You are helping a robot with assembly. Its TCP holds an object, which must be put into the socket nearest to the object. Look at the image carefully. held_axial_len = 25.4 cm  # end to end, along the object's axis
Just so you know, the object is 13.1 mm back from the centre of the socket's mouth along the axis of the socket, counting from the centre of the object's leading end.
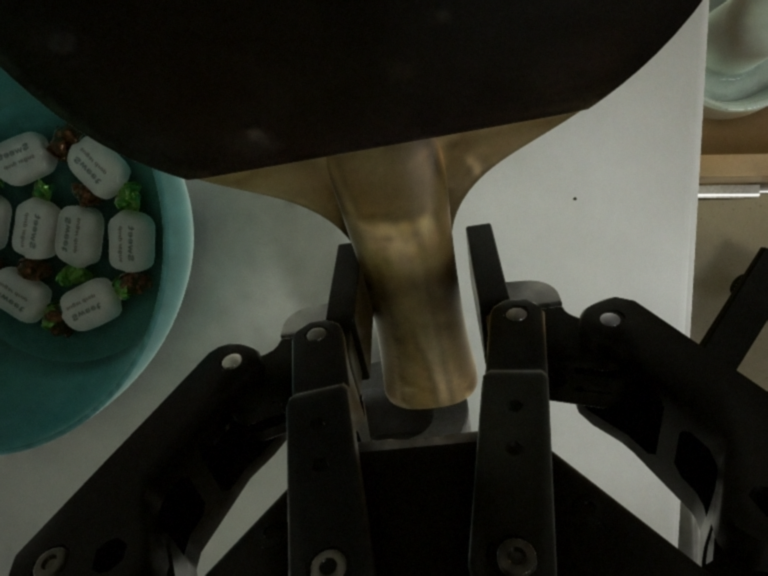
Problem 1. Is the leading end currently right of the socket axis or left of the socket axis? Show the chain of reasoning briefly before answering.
Leading end at x=430, y=378, socket at x=386, y=412
Gap along the axis ≈ 13.1 mm
Pushed straight in, it lands at x=435, y=404
Its miss has a component of 49.1 px right
Scale that way ≈ 2.69 px/mm
Offset = 49.1 / 2.69 = 18.3 mm
Answer: Right
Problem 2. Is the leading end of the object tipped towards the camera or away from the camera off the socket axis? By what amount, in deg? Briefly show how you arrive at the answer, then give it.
If it were straight, the object would be seen about 47° from end-on
It's seen about 35° from end-on
Its back end leans 47 - 35 = 12° towards the camera, so its leading end points away from the camera
Answer: Away, 12 degrees
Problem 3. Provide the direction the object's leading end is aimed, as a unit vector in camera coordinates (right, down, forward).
[0.17, 0.68, 0.71]
